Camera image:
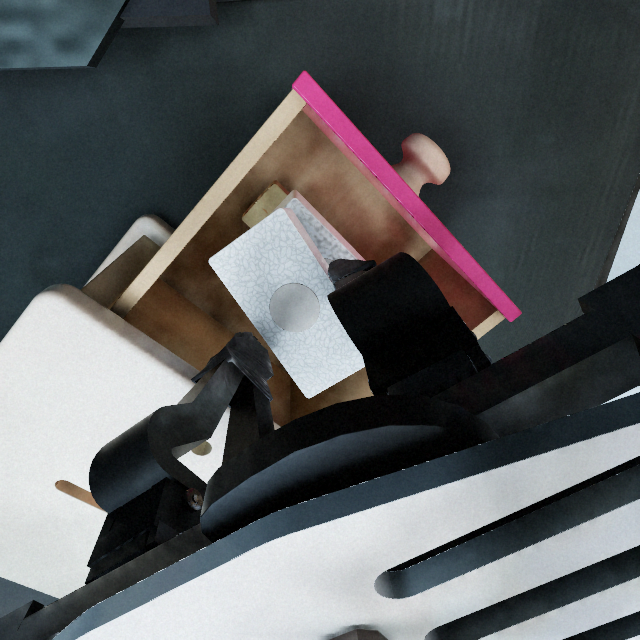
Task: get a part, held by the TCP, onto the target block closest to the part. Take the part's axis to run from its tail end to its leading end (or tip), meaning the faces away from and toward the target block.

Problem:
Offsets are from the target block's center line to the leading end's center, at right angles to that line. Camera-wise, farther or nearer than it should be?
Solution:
Farther
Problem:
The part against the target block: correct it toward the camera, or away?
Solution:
toward the camera
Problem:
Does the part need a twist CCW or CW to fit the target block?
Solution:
It needs a 10.8° twist CCW.
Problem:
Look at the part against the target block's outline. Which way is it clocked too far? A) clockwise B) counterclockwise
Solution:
A
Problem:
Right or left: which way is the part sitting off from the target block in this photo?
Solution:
left
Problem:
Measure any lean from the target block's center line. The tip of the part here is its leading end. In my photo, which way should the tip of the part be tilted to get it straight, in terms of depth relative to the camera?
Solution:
Toward the camera
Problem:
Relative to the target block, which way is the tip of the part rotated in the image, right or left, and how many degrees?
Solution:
Right, 6.8 degrees
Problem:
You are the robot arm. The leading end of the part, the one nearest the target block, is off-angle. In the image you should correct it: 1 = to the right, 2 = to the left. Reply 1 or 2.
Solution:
2
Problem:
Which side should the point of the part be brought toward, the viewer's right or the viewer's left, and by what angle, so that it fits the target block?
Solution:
The viewer's left, 6.8°
